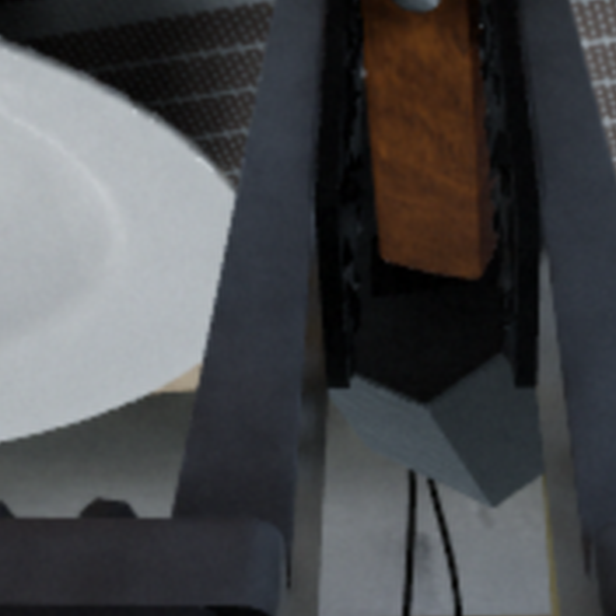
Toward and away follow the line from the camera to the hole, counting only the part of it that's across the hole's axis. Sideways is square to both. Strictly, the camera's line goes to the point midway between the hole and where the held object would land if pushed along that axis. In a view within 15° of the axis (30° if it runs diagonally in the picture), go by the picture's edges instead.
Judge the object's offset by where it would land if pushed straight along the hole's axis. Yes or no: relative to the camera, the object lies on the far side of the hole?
No

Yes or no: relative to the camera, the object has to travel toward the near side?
No

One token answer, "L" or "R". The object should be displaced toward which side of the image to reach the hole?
L

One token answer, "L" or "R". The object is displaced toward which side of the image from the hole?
R

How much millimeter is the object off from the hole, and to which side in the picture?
3 mm to the right

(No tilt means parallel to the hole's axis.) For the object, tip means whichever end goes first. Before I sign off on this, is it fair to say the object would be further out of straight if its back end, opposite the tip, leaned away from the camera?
No

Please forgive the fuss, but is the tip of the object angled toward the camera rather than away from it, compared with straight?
No

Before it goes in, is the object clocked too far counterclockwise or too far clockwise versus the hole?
clockwise

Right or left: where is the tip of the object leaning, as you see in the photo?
left

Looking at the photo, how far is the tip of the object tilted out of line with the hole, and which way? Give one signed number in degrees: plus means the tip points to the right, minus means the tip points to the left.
-14°
